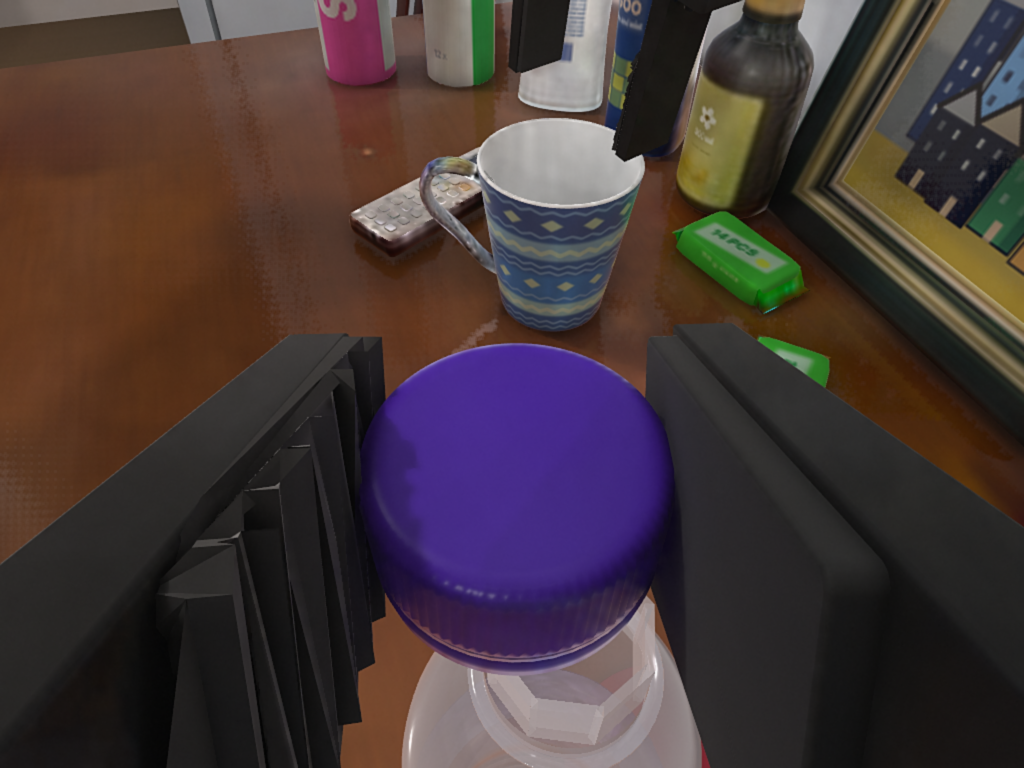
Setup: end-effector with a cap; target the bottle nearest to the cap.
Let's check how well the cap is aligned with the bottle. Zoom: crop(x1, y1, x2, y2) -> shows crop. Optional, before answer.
crop(250, 248, 770, 768)
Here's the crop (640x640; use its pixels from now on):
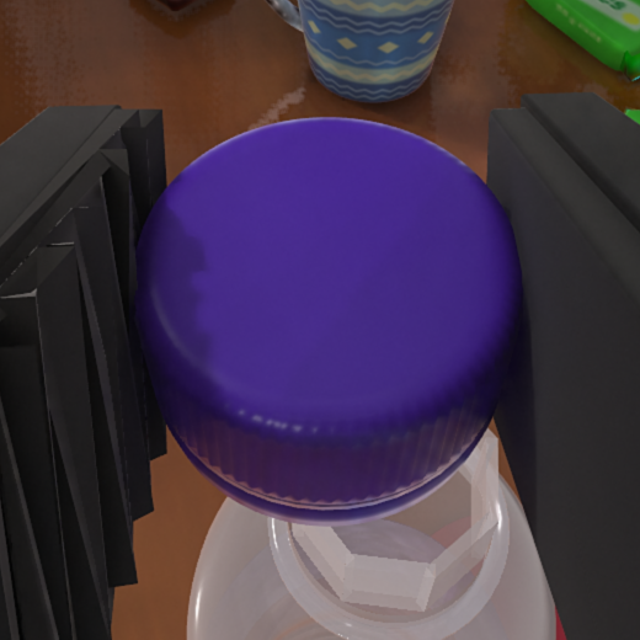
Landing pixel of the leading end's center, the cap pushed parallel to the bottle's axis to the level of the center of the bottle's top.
(322, 484)
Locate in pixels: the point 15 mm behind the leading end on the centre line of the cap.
(327, 258)
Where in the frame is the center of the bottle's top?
(397, 465)
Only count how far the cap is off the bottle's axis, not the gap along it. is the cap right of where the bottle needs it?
no
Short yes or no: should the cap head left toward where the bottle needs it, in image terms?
No
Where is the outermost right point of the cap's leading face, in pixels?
(496, 378)
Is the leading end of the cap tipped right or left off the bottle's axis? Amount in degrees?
right, 1 deg
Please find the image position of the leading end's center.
(327, 358)
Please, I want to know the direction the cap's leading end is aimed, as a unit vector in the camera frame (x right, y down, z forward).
[0.00, 0.67, 0.75]
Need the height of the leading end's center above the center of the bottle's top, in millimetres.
28.1 mm
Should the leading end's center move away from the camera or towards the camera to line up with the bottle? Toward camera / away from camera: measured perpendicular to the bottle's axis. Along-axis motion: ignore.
away
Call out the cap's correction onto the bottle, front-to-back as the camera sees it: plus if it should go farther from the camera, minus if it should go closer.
+3.4 mm
